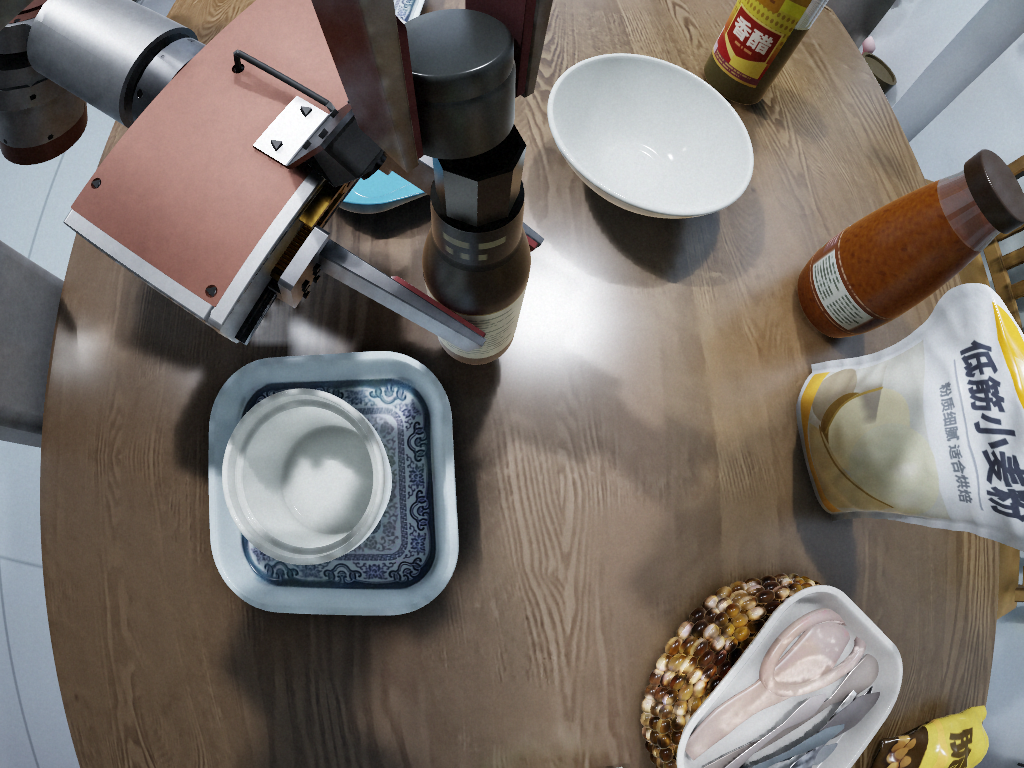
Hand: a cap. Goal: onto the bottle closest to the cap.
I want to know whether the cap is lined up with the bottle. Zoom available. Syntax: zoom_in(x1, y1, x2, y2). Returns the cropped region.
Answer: zoom_in(320, 0, 580, 260)
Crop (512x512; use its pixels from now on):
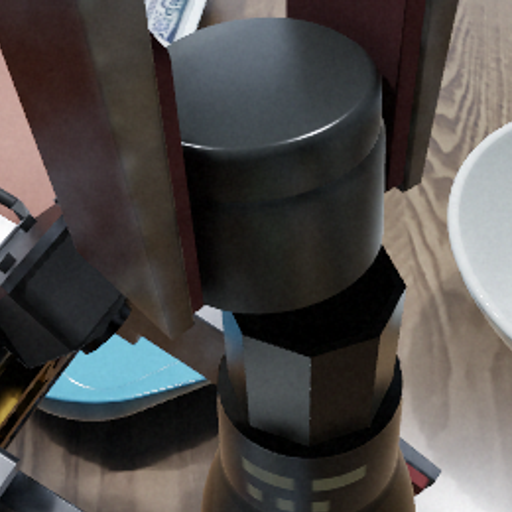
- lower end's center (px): (268, 230)
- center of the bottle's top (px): (312, 283)
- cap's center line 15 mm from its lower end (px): (259, 149)
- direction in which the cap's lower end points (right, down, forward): [-0.01, 0.26, 0.97]
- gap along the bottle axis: 5.2 mm
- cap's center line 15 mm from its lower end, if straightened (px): (266, 153)
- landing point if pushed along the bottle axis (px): (269, 254)
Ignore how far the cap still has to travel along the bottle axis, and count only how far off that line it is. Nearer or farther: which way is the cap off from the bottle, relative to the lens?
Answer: Farther
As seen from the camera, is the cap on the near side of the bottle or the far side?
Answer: far
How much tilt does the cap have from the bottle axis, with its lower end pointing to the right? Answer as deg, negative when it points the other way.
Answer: 3.5
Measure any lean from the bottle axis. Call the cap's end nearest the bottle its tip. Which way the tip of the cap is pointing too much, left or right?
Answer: It points too much to the right.
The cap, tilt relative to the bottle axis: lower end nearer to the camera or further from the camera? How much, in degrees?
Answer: 2.9 degrees nearer
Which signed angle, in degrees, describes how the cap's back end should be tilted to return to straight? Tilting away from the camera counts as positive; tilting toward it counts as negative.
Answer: -2.9°
